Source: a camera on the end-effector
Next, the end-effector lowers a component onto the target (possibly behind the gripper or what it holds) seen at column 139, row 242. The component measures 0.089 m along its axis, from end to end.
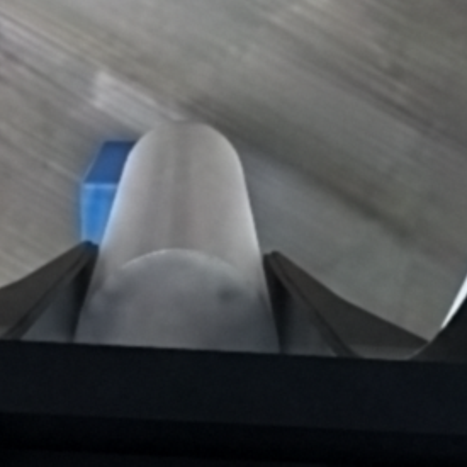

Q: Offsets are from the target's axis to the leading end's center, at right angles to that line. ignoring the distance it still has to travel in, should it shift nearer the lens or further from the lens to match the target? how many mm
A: further from the lens, 18.8 mm
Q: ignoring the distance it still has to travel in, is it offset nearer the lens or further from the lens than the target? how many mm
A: nearer the lens, 18.8 mm
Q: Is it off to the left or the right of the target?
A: right
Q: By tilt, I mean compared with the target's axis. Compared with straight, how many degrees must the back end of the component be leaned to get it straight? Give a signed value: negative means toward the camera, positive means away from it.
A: +8°
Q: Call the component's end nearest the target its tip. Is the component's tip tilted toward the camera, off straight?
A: No.
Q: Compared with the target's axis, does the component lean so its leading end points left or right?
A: Left
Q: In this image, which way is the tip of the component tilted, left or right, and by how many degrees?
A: Left, 3 degrees
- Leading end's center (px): [182, 182]
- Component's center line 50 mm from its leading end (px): [179, 258]
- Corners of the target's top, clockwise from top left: [79, 182], [198, 183], [199, 302], [80, 300]
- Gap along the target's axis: 4.7 mm
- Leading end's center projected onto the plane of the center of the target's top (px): [184, 175]
